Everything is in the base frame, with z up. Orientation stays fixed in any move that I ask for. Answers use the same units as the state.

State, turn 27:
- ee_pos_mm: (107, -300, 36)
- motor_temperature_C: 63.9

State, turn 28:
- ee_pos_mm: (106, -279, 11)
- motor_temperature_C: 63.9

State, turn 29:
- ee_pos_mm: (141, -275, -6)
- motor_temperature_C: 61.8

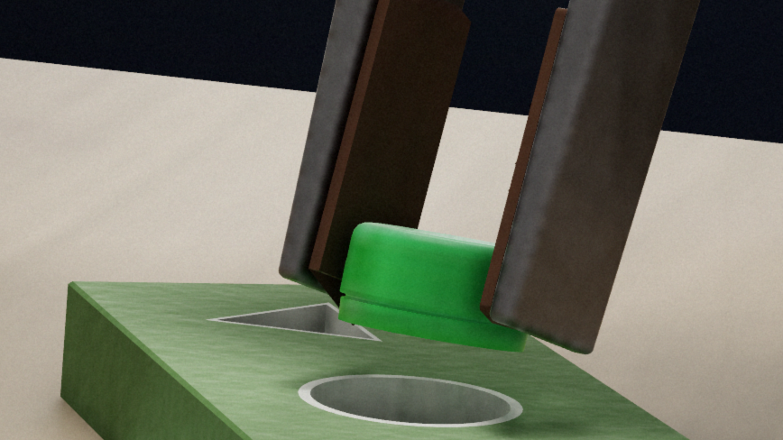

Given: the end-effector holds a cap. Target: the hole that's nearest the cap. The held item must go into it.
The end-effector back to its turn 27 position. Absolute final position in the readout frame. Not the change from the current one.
(107, -300, 36)

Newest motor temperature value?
61.8 C

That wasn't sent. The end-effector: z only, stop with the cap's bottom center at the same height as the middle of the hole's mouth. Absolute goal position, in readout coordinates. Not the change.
(141, -275, -16)
